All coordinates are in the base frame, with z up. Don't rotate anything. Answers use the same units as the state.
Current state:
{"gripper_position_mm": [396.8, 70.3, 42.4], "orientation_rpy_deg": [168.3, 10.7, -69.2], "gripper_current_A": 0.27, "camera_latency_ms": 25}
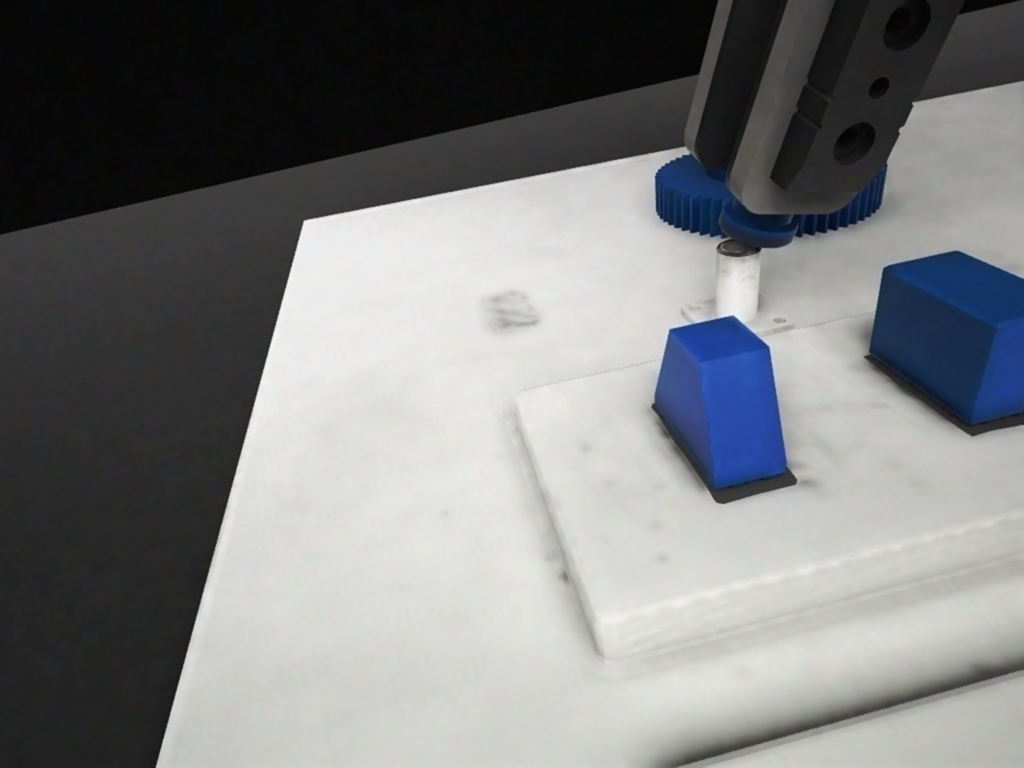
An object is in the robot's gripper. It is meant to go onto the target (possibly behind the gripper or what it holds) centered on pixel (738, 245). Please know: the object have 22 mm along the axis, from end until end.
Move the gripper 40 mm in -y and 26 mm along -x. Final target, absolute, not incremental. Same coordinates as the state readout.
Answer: [370.8, 30.3, 42.4]

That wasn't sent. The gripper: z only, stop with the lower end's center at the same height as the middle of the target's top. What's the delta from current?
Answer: [0.0, 0.0, -2.1]
